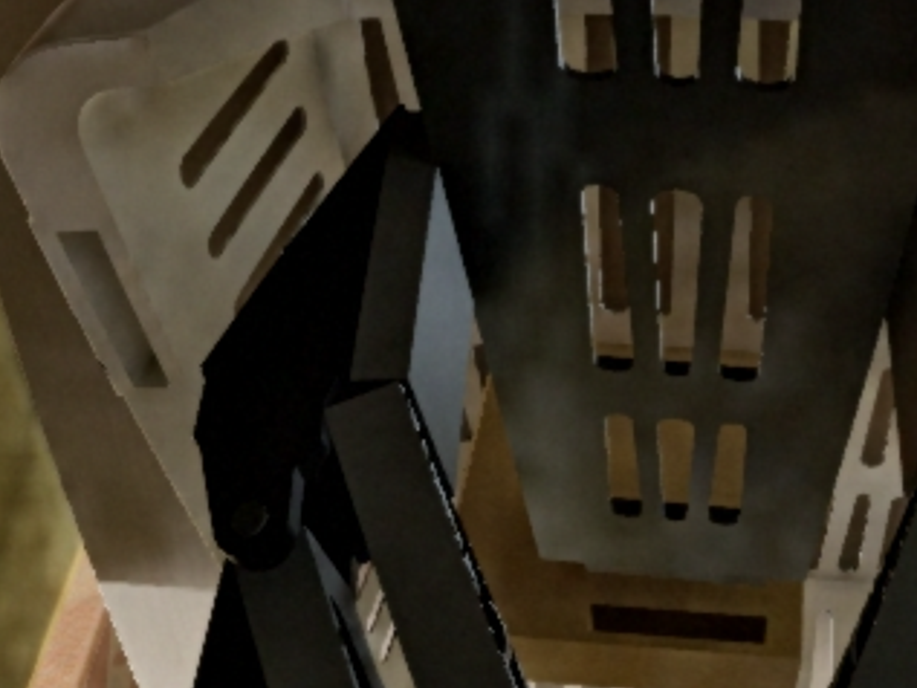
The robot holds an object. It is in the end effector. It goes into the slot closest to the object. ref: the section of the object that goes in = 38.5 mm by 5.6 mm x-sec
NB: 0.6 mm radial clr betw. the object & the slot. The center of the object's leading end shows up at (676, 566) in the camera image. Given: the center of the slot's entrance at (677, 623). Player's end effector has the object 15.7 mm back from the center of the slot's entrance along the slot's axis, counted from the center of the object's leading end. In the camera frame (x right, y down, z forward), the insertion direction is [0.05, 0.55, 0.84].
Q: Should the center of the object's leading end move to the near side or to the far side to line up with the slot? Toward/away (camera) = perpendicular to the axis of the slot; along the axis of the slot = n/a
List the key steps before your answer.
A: Leading end at (676, 566), slot at (677, 623)
Gap along the axis ≈ 15.7 mm
Pushed straight in, it lands at (676, 604)
Its miss has a component of 19.3 px to the far side
Scale that way ≈ 3.86 px/mm
Offset = 19.3 / 3.86 = 5.0 mm
Final answer: near side
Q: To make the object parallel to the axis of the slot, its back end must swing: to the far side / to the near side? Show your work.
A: If it were straight, the object would be seen about 33° from end-on
It's seen about 22° from end-on
Its back end leans 33 - 22 = 11° to the near side, so its leading end points to the far side
Final answer: far side
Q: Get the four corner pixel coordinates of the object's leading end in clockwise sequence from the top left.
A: (588, 546), (767, 562), (766, 586), (585, 570)
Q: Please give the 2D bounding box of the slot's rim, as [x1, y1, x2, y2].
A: [587, 604, 767, 643]
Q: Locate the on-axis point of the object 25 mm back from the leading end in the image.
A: (677, 518)
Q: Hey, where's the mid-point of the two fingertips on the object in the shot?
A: (678, 163)
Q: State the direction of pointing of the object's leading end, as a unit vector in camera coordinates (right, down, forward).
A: [0.05, 0.37, 0.93]
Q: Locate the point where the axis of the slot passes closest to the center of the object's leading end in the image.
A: (678, 586)
